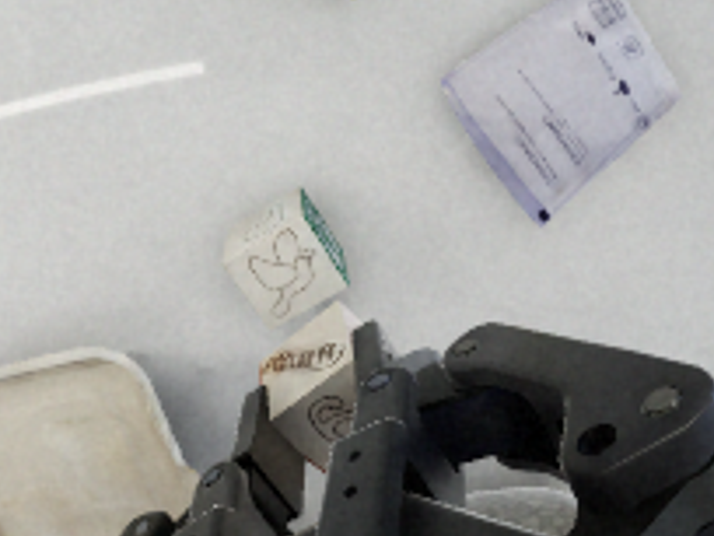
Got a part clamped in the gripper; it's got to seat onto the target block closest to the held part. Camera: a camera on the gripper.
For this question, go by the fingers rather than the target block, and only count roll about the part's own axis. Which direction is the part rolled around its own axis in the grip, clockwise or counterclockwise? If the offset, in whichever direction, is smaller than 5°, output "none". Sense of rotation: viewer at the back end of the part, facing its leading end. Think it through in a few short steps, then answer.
Across its leading end, its midline runs from (290, 389) to (369, 329)
Square in the fingers, that would run from (285, 385) to (373, 334)
So it's rolled about 8° counterclockwise
So: Counterclockwise
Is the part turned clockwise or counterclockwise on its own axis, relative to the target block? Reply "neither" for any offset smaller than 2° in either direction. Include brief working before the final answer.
Across its leading end, its midline runs from (290, 389) to (369, 329)
Matched to the target block, that would run from (284, 384) to (374, 336)
So it's rolled about 10° counterclockwise
So: Counterclockwise
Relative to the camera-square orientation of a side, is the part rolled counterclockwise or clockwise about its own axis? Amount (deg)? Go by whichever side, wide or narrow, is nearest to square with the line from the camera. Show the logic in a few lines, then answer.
Across its leading end, its midline runs from (290, 389) to (369, 329)
Square to the camera, that would run from (278, 371) to (379, 350)
So it's rolled about 31° counterclockwise
So: 31° counterclockwise
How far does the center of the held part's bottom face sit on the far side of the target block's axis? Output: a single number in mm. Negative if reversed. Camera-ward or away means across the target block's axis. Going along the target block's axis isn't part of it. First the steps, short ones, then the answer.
Leading end at (329, 360), target block at (286, 275)
Gap along the axis ≈ 28.8 mm
Pushed straight on, it lands at (321, 313)
Its miss has a component of 42.4 px away from the camera
Scale that way ≈ 2.72 px/mm
Offset = 42.4 / 2.72 = 15.6 mm
So: 15.6
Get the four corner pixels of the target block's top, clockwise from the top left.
(219, 263), (304, 213), (351, 286), (270, 332)
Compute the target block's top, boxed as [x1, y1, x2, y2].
[219, 213, 351, 332]
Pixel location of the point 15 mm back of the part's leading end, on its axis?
(335, 391)
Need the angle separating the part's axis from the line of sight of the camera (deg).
36
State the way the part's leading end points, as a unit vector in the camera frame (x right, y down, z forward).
[-0.12, -0.59, 0.80]
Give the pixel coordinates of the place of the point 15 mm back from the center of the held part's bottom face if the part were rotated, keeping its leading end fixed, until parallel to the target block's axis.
(333, 389)
